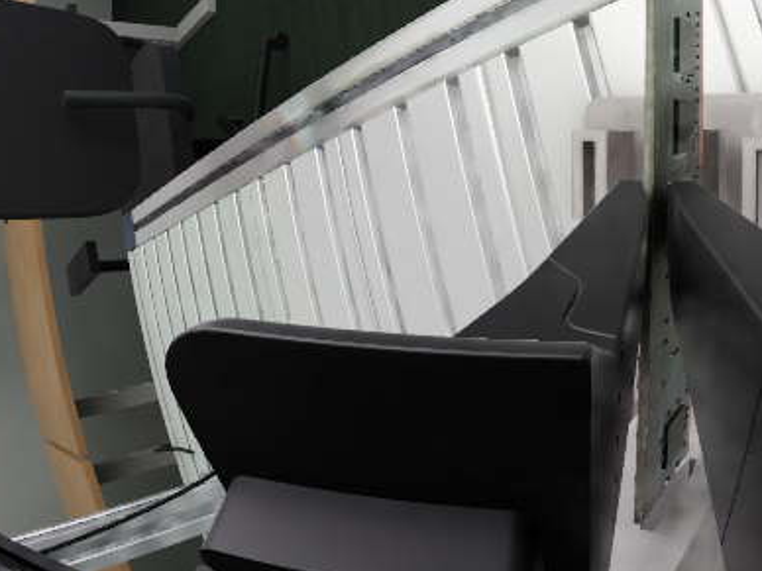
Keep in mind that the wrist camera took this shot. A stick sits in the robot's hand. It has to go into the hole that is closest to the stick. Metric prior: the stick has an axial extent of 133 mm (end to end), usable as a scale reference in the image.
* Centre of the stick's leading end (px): (664, 484)
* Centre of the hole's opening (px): (671, 491)
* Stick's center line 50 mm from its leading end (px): (674, 243)
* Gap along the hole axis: 2.5 mm
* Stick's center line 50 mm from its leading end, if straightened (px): (671, 241)
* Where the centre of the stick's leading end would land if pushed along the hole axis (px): (663, 494)

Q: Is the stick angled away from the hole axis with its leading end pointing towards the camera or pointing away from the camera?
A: Away

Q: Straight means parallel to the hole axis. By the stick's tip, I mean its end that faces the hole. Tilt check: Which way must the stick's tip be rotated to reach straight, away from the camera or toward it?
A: The tip must be rotated 2° toward the camera.

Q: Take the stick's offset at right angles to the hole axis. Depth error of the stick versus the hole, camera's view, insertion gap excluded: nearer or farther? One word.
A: nearer

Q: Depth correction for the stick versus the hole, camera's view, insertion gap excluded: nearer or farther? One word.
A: farther

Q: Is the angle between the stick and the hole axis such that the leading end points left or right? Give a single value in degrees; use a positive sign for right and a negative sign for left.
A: -1
